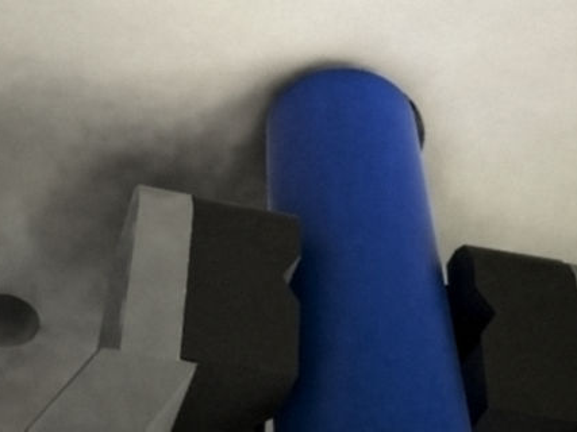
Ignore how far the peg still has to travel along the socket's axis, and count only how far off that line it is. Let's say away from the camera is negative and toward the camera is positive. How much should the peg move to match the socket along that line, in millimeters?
-3 mm

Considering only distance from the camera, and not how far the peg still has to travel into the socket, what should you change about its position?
Move it farther from the camera

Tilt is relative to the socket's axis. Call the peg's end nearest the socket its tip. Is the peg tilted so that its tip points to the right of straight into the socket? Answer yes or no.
no

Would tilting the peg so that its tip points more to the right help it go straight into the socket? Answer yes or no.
yes
